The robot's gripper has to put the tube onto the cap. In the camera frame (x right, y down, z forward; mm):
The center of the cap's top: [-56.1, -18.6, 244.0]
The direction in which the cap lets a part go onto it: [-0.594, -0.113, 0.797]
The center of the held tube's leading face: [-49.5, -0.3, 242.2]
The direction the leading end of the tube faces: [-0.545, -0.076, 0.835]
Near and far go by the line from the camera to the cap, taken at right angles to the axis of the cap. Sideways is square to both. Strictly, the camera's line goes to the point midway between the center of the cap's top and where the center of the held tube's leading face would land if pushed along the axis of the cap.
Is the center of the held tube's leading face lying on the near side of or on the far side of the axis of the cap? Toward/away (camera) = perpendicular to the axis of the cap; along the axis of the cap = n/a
Far side

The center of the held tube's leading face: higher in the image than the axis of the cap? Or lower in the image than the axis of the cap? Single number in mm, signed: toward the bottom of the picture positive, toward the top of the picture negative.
17

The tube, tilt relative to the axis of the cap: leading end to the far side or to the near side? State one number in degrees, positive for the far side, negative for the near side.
4

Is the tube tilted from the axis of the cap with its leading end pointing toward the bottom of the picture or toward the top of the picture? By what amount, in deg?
Down, 2°
